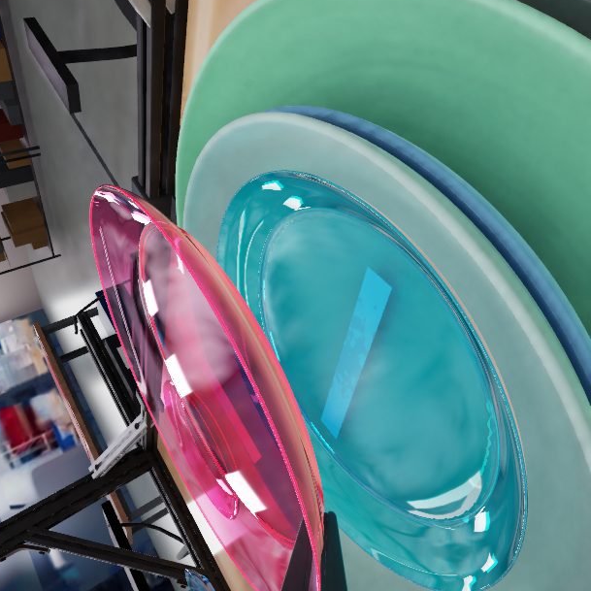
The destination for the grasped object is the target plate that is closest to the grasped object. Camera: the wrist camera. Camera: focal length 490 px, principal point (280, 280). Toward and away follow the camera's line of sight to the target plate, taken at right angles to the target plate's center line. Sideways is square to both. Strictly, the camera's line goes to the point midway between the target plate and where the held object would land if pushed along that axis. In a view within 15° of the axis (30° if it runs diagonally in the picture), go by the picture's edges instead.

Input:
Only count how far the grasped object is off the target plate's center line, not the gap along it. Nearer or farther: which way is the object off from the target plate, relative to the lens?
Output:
Farther
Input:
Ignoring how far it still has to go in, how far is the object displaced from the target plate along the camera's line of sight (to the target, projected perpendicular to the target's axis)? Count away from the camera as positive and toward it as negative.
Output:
+15.3 mm
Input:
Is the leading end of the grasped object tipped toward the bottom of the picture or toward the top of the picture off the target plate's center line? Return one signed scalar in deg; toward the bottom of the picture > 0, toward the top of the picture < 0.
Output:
0
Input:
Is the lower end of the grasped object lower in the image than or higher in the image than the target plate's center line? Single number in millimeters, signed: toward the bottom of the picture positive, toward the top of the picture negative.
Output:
-22.2
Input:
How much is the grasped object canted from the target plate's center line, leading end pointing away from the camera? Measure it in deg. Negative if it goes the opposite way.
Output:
-1
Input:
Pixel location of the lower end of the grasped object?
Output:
(215, 383)
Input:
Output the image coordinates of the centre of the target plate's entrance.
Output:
(313, 401)
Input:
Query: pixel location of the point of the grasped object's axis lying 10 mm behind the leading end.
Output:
(191, 396)
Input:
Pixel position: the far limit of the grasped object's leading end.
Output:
(187, 407)
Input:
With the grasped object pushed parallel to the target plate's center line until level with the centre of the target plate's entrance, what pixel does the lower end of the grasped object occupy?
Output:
(269, 356)
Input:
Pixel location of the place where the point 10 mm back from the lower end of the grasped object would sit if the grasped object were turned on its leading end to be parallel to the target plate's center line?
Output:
(191, 396)
